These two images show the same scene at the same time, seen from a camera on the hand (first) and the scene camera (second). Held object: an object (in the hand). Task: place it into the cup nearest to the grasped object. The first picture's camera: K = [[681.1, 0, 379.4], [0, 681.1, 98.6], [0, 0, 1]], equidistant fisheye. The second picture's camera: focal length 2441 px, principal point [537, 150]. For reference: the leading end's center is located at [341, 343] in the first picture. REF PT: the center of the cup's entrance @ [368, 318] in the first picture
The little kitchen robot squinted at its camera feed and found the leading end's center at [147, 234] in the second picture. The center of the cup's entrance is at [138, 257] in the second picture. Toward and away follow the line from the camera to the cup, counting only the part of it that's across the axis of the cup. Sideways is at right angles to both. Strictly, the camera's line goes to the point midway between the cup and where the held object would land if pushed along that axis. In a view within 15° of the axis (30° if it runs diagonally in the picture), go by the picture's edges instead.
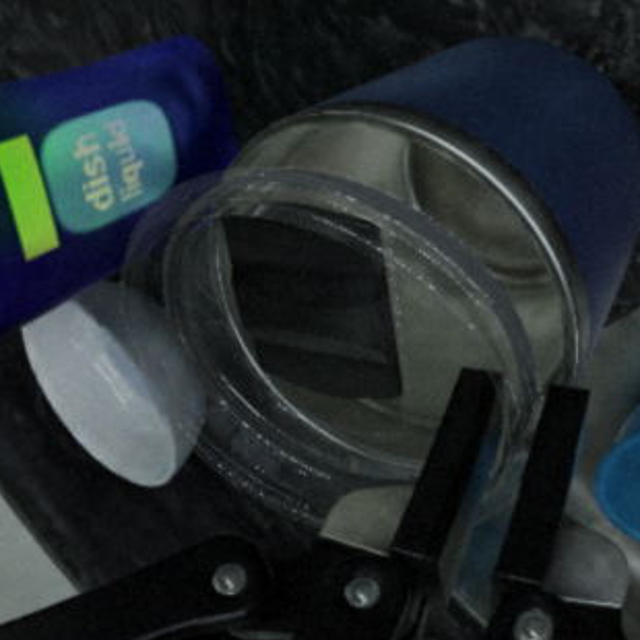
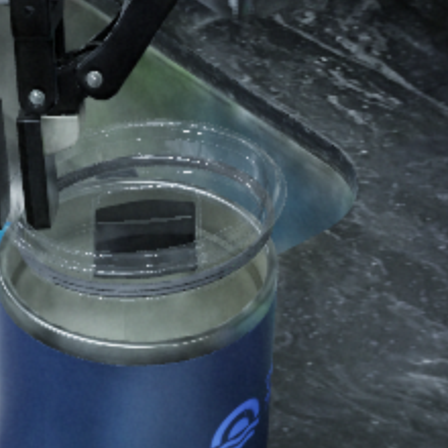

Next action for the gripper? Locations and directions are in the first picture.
Tilt the object's tail end 8 degrees to the left, pivoting on its leading end. Move the object 4.1 mm toward the viewer. Then guide it straight in.
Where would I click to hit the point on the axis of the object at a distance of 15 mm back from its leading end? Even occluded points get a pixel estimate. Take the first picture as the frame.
[307, 389]
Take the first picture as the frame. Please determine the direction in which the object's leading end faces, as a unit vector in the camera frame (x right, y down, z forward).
[0.38, -0.32, 0.87]
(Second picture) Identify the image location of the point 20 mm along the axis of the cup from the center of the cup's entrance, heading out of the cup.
[139, 207]
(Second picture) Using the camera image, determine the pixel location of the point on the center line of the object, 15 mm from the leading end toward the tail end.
[143, 194]
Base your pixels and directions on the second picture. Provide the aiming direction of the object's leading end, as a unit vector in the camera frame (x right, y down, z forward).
[0.00, 0.86, 0.50]
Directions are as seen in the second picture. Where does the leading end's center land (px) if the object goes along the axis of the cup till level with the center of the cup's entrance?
[146, 251]
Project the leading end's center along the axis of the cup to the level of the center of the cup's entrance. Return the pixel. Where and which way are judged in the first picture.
[357, 327]
